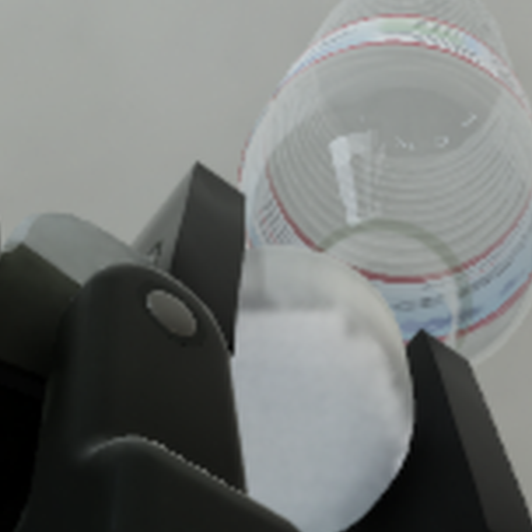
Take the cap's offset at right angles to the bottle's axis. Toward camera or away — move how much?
13 mm away from the camera.
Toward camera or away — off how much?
13 mm toward the camera.
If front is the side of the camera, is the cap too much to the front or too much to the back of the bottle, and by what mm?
Too much to the front, 13 mm.
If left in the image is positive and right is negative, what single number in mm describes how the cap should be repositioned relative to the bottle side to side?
-12 mm
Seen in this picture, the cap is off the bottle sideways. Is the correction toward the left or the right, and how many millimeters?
Toward the right, 12 mm
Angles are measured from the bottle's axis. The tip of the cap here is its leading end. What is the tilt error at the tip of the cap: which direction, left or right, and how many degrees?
Left, 9°
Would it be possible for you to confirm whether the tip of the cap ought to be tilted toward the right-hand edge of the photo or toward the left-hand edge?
It ought to be tilted toward the right-hand edge.
